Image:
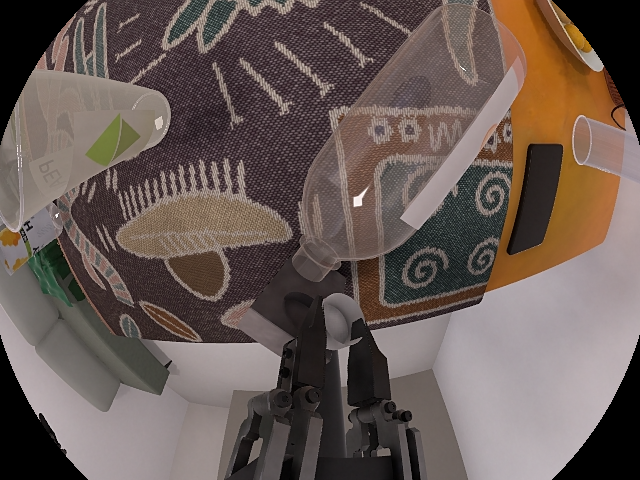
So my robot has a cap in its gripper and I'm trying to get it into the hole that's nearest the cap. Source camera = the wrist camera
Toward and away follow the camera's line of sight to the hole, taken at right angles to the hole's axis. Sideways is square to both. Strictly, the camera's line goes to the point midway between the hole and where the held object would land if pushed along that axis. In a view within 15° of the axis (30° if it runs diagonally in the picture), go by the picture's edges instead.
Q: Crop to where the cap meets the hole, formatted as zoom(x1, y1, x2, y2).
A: zoom(270, 250, 400, 380)
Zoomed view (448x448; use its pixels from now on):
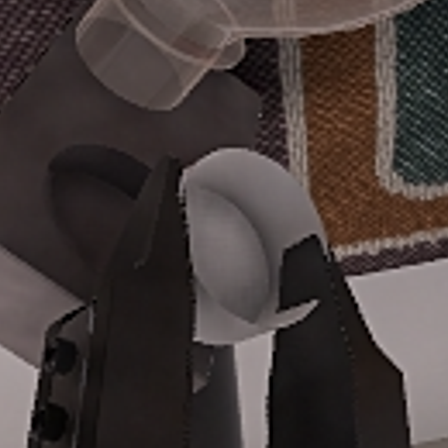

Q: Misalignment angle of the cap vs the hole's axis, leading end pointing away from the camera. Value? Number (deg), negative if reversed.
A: 15

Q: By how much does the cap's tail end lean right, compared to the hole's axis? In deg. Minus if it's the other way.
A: 10

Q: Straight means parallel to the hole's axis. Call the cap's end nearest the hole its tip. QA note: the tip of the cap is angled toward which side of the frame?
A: Left

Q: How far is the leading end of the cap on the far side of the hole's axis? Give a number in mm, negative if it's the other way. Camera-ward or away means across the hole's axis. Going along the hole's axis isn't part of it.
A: -2.3

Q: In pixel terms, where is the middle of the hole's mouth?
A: (126, 215)

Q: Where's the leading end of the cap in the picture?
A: (204, 261)

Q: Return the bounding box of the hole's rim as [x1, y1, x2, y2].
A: [44, 143, 200, 293]

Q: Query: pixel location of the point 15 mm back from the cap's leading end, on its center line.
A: (257, 235)

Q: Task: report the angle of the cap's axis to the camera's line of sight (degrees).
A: 41°

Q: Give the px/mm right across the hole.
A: 5.2

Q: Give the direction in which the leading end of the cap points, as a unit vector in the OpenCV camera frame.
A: [-0.56, 0.55, 0.63]

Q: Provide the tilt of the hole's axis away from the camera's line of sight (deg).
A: 52°

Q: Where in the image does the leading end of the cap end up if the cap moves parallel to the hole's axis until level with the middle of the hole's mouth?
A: (182, 281)

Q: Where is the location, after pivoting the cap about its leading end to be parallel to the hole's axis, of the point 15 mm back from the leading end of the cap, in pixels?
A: (256, 213)
